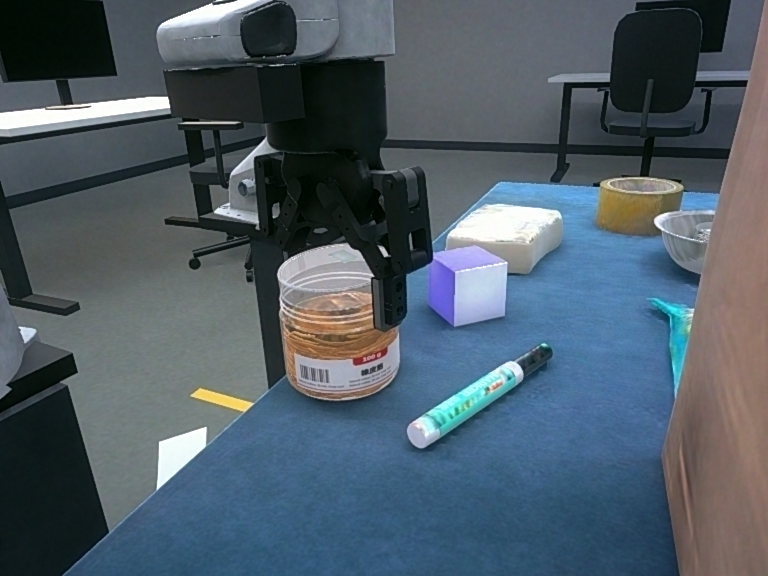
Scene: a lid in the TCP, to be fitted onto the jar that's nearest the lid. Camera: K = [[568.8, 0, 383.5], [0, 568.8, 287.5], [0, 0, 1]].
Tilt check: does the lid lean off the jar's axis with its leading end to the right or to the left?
right
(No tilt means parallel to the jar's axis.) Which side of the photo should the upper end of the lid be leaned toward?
The right.
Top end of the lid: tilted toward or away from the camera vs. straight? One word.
toward
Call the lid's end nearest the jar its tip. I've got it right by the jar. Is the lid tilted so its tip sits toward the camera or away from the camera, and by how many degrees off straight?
Tip away from the camera, 2°
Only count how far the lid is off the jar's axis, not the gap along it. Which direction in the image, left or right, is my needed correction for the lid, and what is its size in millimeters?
Left, 2.2 mm
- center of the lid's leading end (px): (340, 283)
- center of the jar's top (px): (337, 292)
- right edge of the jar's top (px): (396, 288)
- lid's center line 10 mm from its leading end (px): (338, 270)
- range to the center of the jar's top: 39.4 cm
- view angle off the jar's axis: 67°
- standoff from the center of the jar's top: 4.9 mm
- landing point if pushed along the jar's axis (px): (341, 290)
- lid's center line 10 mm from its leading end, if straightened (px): (339, 270)
